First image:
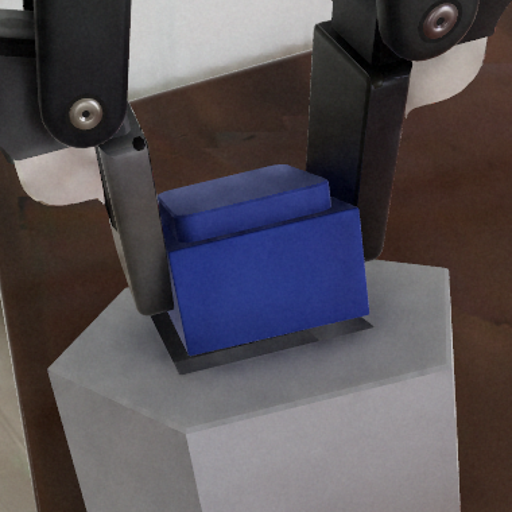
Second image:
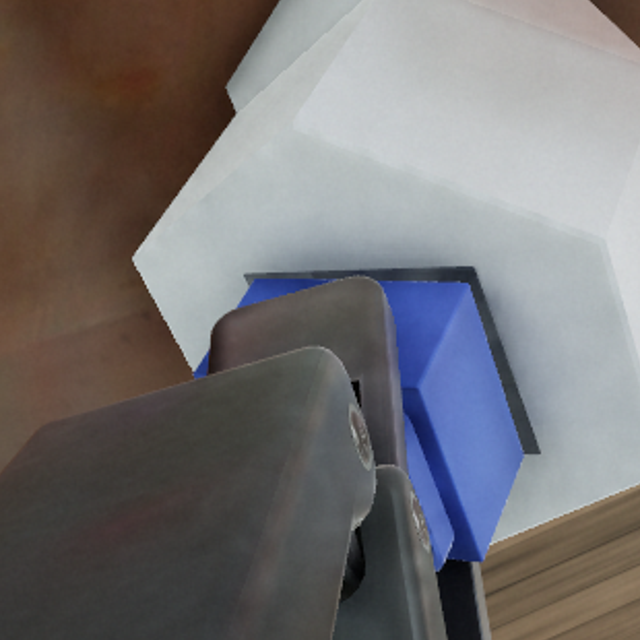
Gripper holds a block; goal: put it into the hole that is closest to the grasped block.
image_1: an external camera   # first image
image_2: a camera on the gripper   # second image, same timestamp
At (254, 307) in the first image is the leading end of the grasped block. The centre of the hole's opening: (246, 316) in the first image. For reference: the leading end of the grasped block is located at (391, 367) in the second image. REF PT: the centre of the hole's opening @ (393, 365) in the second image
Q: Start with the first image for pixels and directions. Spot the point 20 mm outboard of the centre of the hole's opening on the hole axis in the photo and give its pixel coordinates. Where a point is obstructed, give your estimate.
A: (230, 218)
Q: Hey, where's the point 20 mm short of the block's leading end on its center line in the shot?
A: (237, 207)
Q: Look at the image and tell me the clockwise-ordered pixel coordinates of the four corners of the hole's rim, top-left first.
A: (146, 308), (299, 270), (375, 327), (179, 375)
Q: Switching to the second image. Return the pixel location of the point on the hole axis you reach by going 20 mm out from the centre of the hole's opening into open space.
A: (342, 472)
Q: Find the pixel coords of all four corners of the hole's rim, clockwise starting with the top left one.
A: (242, 273), (474, 265), (541, 454), (327, 447)
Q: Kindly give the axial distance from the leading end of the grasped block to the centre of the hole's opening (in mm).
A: 1.9 mm
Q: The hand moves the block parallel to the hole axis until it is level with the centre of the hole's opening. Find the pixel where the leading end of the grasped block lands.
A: (396, 357)
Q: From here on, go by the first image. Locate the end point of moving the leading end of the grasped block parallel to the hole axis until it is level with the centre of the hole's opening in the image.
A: (255, 316)
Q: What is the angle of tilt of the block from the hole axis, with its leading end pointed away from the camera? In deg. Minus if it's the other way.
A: -1.6
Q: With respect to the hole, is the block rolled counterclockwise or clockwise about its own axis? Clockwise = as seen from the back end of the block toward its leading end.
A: clockwise
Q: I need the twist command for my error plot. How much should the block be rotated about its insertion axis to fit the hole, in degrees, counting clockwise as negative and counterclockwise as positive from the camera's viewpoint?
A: 2.0°
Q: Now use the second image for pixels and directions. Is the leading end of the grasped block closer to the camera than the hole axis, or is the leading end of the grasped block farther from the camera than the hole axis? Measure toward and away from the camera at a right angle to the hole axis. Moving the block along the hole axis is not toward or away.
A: closer
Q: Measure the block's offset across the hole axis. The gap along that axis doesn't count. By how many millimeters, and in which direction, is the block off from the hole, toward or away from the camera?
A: 1.7 mm toward the camera
